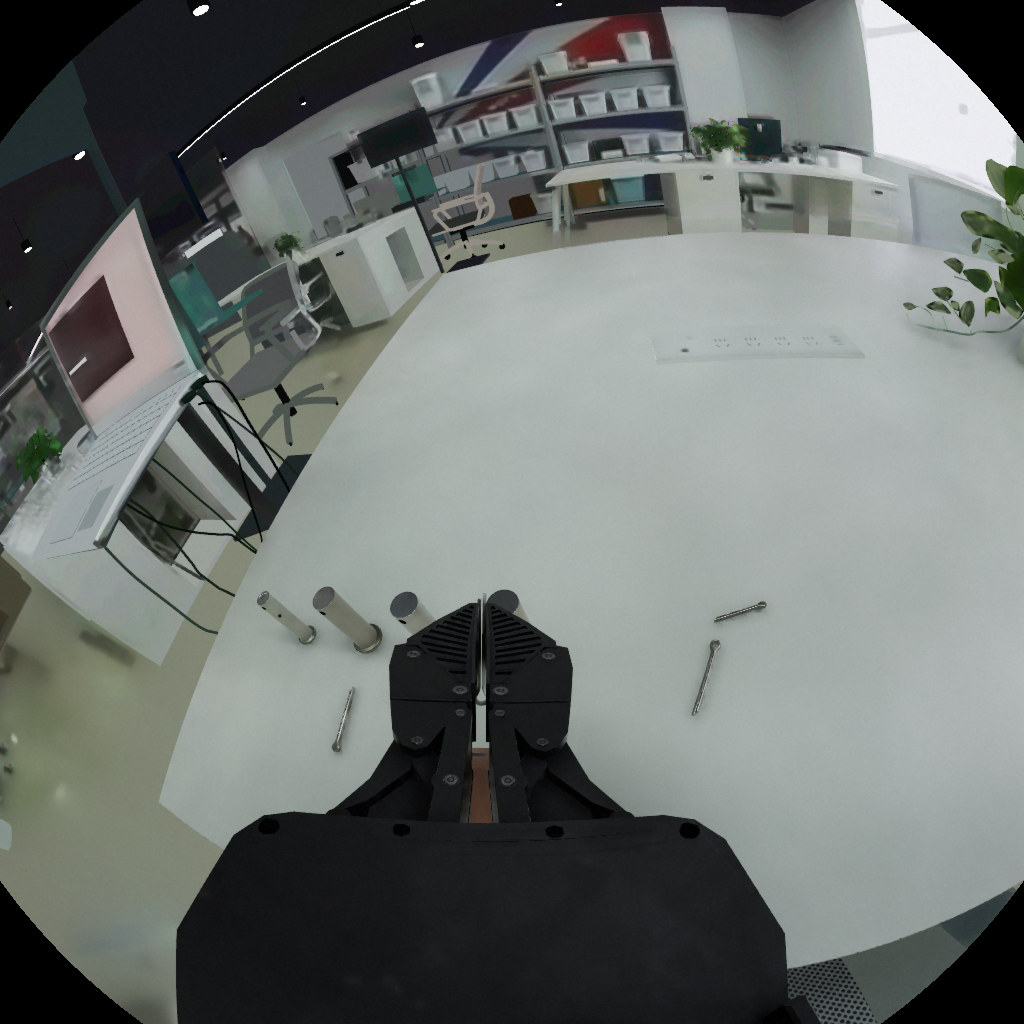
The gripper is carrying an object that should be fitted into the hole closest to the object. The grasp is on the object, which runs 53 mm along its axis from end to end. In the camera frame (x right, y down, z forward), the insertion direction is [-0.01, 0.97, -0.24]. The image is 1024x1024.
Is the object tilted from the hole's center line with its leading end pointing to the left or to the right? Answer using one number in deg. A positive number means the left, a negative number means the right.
0
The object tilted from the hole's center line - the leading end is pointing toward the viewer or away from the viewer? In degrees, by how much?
3° away
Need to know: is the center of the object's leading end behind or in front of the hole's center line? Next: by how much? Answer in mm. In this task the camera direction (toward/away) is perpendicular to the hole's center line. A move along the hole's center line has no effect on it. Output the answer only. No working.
1 mm in front
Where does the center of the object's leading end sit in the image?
x=481, y=705
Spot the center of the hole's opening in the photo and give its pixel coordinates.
x=475, y=754
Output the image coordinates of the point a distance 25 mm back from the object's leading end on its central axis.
x=481, y=653
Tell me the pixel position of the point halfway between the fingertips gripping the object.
x=481, y=631
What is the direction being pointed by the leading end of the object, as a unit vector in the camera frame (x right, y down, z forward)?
[-0.01, 0.98, -0.18]
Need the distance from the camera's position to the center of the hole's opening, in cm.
21.5 cm
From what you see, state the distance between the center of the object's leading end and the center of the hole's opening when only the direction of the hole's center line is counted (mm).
25
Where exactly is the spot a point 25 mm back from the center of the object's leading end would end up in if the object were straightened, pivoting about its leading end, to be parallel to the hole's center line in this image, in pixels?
x=481, y=653
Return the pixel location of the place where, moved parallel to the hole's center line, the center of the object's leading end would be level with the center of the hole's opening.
x=481, y=755
